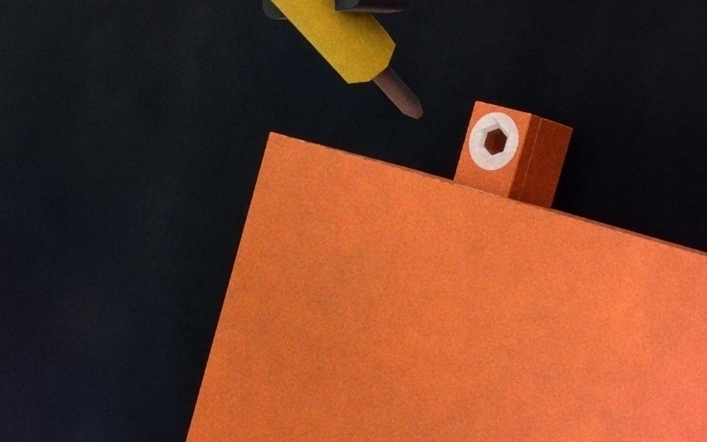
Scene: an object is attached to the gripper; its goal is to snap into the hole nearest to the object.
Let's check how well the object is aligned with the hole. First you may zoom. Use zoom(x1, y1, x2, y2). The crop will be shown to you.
zoom(330, 0, 570, 240)
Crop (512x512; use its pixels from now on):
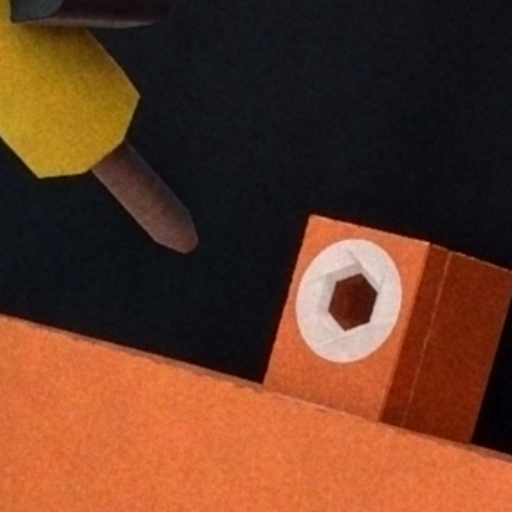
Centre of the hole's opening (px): (348, 300)
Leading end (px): (189, 245)
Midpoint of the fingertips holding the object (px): (13, 20)
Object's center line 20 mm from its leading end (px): (95, 139)
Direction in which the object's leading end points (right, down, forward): [0.54, 0.53, 0.65]
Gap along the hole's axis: 30.6 mm
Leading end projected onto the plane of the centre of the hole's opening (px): (338, 291)

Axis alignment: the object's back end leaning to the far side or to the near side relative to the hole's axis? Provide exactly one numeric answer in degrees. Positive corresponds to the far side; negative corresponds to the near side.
8.5

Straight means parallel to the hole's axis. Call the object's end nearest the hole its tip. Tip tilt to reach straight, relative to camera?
8.5° away from the camera.

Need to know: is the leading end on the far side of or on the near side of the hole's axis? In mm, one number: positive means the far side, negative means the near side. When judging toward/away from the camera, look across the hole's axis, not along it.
1.8

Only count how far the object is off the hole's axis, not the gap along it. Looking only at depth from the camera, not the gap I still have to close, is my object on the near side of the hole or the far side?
It's on the far side.
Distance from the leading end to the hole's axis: 1.9 mm
